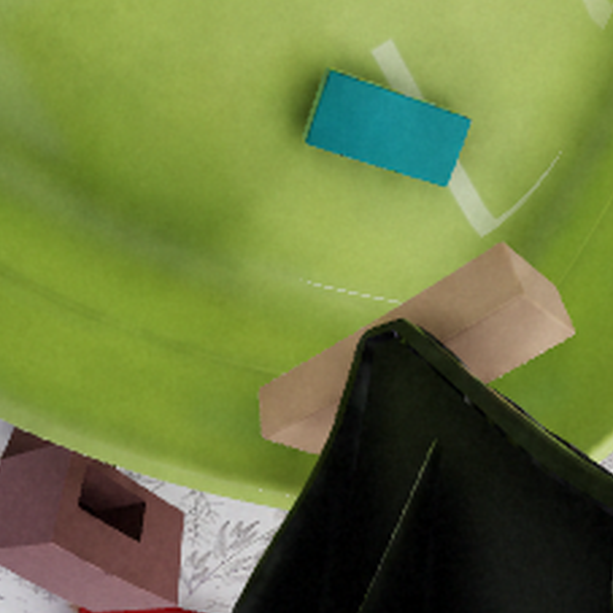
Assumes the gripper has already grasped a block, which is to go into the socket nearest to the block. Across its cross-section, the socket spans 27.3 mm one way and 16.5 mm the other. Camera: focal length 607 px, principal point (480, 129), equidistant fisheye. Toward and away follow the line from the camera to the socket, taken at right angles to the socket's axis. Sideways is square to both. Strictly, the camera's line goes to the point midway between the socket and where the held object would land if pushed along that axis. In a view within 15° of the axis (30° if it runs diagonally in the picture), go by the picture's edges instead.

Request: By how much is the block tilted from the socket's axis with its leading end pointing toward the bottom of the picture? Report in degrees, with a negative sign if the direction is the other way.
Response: 6
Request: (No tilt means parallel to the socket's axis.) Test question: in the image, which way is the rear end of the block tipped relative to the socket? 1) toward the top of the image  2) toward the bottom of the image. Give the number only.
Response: 1
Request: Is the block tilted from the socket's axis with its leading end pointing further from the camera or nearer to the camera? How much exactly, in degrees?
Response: Further, 11°
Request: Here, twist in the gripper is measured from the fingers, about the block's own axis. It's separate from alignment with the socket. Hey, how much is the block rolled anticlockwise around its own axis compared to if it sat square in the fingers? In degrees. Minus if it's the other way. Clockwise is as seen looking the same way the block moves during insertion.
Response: 10
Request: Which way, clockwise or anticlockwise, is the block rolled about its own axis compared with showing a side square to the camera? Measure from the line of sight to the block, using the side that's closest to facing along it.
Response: Clockwise
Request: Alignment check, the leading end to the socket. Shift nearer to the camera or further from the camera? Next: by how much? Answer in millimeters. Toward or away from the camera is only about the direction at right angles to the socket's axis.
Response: Further, 4 mm
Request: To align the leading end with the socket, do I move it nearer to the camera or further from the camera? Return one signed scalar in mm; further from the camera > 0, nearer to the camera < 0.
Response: 4
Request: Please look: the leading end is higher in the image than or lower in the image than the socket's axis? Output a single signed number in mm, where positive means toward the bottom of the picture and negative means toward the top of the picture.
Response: -8
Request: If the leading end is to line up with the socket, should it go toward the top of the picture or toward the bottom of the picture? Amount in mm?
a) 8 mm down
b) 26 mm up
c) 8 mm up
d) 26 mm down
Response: a
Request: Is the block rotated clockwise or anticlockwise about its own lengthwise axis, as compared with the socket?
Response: Anticlockwise
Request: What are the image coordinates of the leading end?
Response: (295, 425)
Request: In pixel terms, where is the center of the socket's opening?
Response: (113, 504)
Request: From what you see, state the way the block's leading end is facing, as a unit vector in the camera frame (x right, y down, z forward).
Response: [-0.81, 0.56, 0.17]
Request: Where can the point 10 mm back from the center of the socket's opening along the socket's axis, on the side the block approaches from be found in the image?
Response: (133, 499)
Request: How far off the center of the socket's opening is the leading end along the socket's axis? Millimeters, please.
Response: 80 mm
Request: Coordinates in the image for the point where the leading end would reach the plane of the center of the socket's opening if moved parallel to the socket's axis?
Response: (97, 481)
